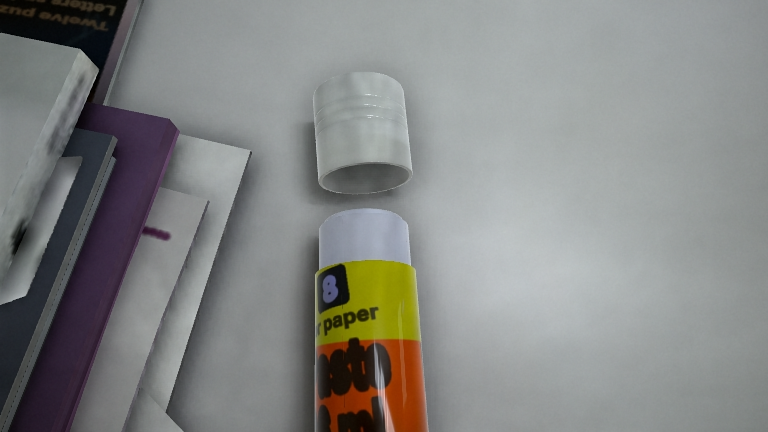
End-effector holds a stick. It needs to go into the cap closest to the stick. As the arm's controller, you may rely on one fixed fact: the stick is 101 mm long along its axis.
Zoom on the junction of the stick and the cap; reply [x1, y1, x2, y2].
[140, 82, 490, 432]
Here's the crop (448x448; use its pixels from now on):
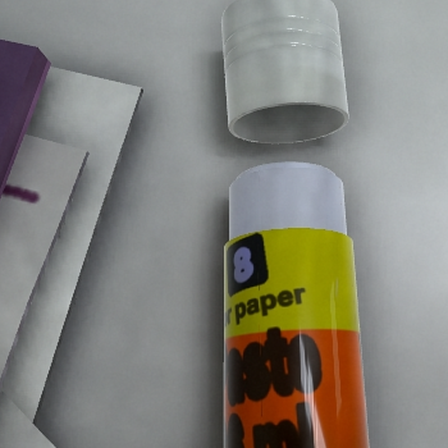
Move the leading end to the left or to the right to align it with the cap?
right
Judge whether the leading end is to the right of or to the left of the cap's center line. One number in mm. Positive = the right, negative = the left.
-2
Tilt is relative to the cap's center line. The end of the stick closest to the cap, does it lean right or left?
It leans right.
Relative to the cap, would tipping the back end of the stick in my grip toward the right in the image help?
Yes
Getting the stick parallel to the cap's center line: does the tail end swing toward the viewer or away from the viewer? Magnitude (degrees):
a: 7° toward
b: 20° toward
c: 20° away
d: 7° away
d
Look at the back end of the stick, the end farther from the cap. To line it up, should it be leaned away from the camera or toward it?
Away
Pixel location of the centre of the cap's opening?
[289, 125]
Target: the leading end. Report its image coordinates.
[286, 180]
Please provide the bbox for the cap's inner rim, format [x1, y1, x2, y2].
[232, 104, 345, 142]
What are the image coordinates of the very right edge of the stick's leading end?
[337, 177]
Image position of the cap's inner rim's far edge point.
[290, 142]
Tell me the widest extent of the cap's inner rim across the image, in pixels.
113
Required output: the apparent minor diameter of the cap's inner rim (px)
37
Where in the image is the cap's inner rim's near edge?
[287, 104]
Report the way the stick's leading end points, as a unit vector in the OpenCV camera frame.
[-0.05, -0.93, 0.37]
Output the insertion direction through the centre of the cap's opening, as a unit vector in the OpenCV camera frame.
[-0.09, -0.96, 0.25]
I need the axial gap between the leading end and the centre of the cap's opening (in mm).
13
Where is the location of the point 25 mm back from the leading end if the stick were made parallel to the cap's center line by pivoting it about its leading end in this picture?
[295, 286]
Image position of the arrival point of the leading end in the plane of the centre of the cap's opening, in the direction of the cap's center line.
[281, 128]
